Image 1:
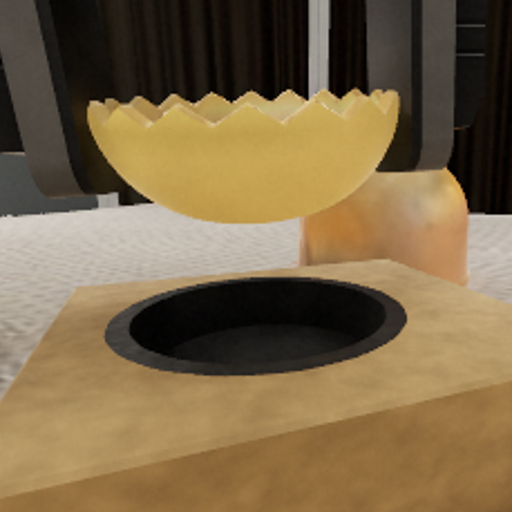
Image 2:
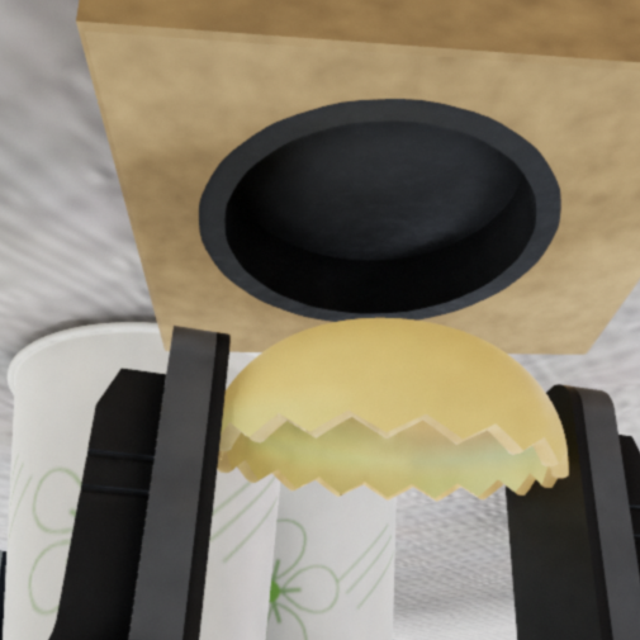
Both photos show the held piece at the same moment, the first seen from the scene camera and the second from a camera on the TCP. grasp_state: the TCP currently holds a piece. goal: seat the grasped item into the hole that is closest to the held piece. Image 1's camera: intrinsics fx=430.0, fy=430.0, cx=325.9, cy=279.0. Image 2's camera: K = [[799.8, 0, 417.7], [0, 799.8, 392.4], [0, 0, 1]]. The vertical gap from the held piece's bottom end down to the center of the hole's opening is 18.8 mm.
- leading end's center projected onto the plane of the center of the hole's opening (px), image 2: (386, 231)

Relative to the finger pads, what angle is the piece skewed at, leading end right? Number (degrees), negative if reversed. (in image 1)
0

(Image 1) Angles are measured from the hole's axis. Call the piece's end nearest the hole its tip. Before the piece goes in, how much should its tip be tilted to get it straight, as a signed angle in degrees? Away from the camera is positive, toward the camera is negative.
-11°

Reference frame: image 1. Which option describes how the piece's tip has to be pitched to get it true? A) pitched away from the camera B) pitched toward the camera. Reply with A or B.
B
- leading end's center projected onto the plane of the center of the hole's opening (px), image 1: (265, 309)
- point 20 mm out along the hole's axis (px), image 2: (390, 352)
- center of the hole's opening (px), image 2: (382, 233)

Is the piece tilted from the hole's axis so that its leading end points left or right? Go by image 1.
right

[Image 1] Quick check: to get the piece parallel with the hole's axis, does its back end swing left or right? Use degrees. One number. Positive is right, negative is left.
3
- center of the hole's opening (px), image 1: (262, 310)
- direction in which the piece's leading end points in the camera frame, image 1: [0.03, 0.90, 0.43]

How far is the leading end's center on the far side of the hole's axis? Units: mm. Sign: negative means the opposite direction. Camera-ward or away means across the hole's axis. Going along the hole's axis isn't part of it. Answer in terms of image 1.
0.7

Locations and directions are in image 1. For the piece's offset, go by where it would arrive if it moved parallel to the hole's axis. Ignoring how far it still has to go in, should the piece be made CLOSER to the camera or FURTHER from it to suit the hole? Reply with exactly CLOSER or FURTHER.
CLOSER
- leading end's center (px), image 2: (394, 342)
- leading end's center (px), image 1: (260, 208)
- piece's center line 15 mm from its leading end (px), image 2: (388, 448)
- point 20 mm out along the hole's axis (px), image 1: (257, 201)
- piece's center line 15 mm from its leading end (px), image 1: (251, 119)

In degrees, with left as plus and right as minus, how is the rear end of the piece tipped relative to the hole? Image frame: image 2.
+7°

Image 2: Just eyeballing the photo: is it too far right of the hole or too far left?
It's too far right.

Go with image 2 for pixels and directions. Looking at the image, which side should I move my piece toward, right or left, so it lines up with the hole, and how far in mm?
Left, 0.7 mm
